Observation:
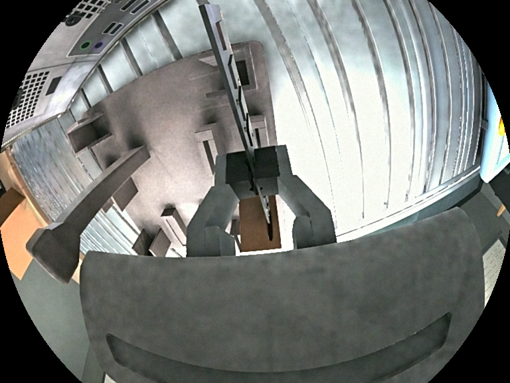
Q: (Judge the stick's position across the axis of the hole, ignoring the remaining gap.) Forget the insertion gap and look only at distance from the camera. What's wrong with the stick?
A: Too far from the camera.
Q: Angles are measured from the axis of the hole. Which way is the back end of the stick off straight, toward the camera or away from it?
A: Away from the camera, by 5°.
